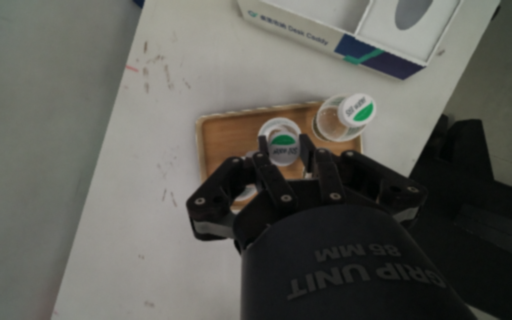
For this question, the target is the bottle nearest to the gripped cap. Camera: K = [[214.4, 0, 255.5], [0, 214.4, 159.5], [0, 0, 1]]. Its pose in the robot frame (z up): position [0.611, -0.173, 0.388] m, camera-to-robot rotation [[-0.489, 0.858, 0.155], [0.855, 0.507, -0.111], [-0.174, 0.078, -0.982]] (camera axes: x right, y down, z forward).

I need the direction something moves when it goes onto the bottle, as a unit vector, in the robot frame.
[0.00, 0.00, -1.00]
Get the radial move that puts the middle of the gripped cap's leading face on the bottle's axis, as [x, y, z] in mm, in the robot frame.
[-5.7, -12.3, 0.0]
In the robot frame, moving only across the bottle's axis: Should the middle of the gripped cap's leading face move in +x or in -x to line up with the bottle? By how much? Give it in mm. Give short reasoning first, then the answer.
Move right ≈ -7.8 mm, along [-0.50, 0.87, 0.00]
Move down in the image ≈ -11.0 mm, along [0.87, 0.50, 0.00]
x: -7.8 × -0.5 + -11.0 × 0.87 = -5.7 mm
Answer: -x, 5.7 mm
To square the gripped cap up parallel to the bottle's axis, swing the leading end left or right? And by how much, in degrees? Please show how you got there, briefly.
Leading end at (282, 149)
10 mm back along its center line: (283, 148)
If it were straight, that would be at (281, 150)
The difference has a component of 1.8 px right
At about 1.06 px/mm, that's 1.8 / 1.06 = 1.7 mm
Its back end leans asin(1.7 / 10) = 10° that way, so its leading end points left
Answer: right, 10°
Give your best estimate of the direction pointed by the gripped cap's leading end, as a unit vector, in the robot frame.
[0.25, -0.05, -0.97]
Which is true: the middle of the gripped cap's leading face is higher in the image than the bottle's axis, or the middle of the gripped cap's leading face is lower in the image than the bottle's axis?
lower
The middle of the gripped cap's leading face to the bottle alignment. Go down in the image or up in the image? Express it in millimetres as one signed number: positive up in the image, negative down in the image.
+11.0
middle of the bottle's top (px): (275, 138)
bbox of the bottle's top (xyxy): [262, 126, 287, 151]
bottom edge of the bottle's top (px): (274, 151)
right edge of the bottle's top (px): (287, 138)
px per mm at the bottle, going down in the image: 1.0
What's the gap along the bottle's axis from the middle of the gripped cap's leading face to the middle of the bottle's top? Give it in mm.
Can't tell exactly from nearly end-on: roughly 5 to 29 mm. A side view would settle it.
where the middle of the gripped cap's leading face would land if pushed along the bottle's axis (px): (282, 149)
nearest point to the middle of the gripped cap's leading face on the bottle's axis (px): (274, 138)
